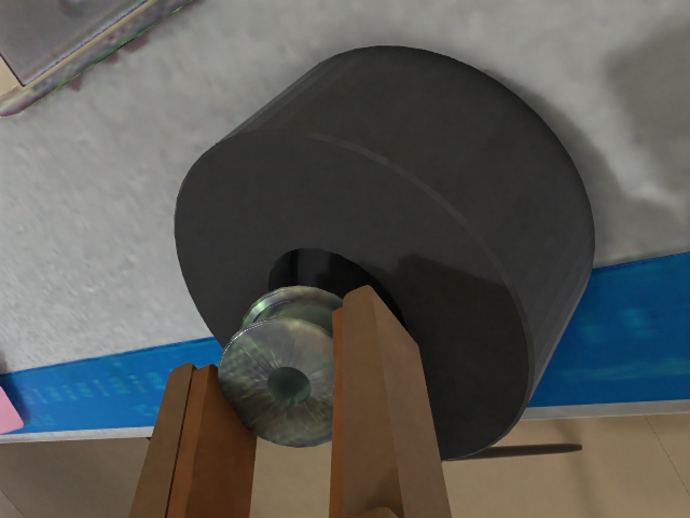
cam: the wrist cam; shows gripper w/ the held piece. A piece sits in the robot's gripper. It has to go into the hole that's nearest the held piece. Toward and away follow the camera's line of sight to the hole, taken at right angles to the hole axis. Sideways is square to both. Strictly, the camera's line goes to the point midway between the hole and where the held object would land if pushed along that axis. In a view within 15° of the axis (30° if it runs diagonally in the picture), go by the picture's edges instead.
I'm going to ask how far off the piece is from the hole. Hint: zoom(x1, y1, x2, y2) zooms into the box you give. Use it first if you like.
zoom(170, 160, 490, 480)
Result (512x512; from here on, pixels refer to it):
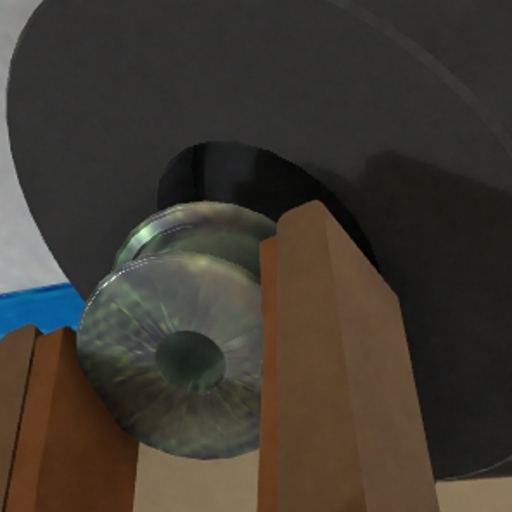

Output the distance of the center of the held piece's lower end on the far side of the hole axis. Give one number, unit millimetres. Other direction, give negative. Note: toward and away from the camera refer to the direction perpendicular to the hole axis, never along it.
-0.7

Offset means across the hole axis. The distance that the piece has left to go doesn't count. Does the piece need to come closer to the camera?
No.

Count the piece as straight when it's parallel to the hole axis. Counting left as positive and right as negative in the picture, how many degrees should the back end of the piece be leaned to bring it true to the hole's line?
8°

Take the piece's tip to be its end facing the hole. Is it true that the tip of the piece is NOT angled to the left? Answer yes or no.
no

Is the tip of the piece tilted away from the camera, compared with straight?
Yes
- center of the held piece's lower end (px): (217, 300)
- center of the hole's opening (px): (265, 247)
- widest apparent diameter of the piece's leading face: 222 px
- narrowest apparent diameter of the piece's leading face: 187 px
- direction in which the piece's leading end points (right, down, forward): [0.18, -0.40, 0.90]
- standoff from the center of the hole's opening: 8.8 mm
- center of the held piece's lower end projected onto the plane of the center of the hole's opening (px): (265, 242)
